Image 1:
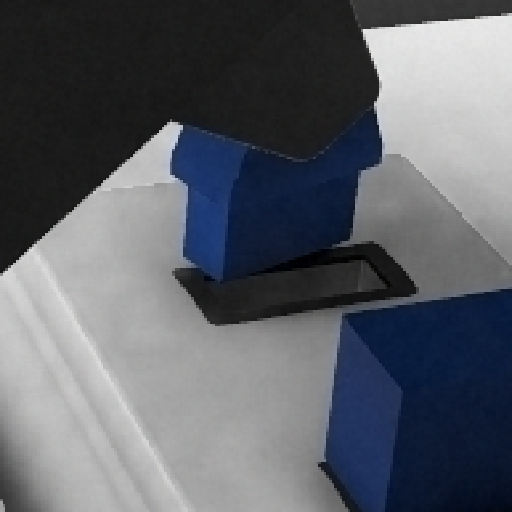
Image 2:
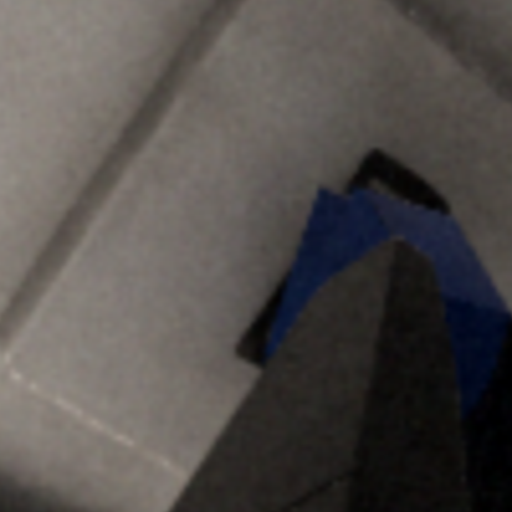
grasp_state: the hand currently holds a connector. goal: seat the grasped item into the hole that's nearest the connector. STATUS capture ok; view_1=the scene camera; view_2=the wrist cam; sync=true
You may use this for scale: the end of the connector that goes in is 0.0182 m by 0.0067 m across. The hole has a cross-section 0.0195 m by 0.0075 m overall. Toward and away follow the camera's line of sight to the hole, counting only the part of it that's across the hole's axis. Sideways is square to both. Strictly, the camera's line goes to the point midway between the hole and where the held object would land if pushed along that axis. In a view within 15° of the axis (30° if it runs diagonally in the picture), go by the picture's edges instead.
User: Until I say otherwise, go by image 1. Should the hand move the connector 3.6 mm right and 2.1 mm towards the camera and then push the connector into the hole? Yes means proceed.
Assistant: No. Twist the connector 17 degrees clockwise, as seen from its back end. Then make that move, and push it straight in.
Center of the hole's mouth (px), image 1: [297, 281]
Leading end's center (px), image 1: [267, 247]
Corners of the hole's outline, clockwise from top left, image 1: [200, 276], [365, 252], [394, 287], [226, 312]
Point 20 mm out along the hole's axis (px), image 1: [316, 113]
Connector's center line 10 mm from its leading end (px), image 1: [277, 164]
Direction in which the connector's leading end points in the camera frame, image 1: [-0.08, 0.84, 0.54]
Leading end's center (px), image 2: [319, 284]
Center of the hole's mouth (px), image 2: [346, 276]
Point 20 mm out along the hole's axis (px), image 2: [443, 331]
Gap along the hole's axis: 2.7 mm
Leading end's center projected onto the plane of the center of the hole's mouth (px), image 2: [308, 278]
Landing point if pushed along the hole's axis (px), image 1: [265, 268]
